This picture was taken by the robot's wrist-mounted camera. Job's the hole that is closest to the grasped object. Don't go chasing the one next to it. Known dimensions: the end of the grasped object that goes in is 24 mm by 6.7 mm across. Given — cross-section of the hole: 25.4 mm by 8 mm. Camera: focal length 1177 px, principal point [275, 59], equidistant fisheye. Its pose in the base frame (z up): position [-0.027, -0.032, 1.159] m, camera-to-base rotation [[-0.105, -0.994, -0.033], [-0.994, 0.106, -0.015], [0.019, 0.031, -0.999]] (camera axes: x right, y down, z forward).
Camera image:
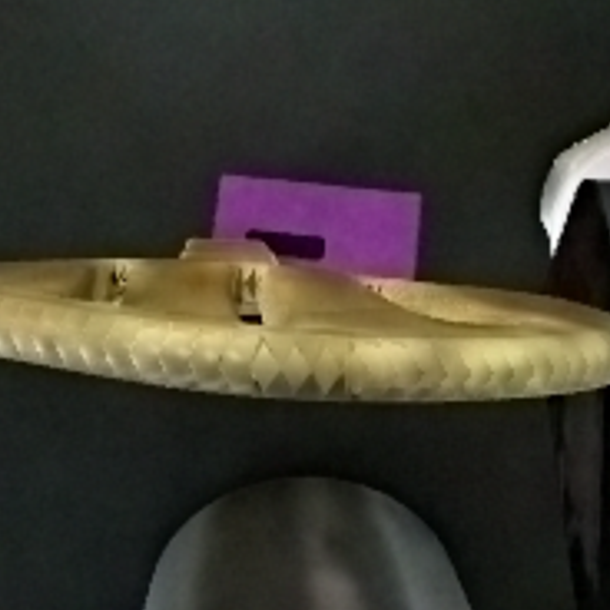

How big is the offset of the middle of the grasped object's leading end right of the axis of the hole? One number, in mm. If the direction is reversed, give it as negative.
-18.0

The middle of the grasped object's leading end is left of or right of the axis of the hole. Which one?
left

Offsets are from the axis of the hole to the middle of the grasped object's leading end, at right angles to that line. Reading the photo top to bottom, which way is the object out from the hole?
Toward the bottom

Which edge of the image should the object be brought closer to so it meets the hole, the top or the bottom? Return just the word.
top

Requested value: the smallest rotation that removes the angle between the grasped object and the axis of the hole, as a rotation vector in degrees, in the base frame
[-3, 16, 2]

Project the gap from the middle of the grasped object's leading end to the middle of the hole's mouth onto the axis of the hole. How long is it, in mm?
Hard to tell from nearly end-on: about 0 to 22 mm. A side view would help.

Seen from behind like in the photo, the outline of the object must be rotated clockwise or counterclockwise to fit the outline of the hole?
clockwise

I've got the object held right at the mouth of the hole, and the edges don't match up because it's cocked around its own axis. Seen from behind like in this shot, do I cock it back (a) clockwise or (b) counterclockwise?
a

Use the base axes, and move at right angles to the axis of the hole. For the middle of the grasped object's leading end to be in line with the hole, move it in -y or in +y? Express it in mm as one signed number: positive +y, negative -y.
-18.2

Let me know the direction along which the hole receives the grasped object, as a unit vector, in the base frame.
[-0.44, 0.00, -0.90]

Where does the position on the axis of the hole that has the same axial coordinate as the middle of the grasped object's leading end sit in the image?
[284, 240]

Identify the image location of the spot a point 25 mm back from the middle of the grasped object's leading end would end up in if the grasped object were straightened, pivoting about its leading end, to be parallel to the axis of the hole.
[219, 227]

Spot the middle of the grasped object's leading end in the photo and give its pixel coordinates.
[225, 249]

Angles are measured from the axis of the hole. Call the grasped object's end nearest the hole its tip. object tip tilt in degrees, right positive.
-5

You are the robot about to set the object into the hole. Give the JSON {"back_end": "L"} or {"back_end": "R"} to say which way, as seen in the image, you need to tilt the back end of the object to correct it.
{"back_end": "L"}

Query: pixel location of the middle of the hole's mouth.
[284, 245]

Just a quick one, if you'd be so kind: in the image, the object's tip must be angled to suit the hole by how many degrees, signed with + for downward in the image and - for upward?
+16°

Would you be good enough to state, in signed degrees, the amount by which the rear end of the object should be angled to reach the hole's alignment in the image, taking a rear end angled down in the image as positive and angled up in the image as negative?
-16°

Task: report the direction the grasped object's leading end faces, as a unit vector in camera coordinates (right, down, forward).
[-0.06, 0.14, 0.99]

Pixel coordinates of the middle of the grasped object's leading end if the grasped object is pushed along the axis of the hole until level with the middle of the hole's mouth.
[227, 253]

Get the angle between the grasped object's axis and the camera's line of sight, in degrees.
1
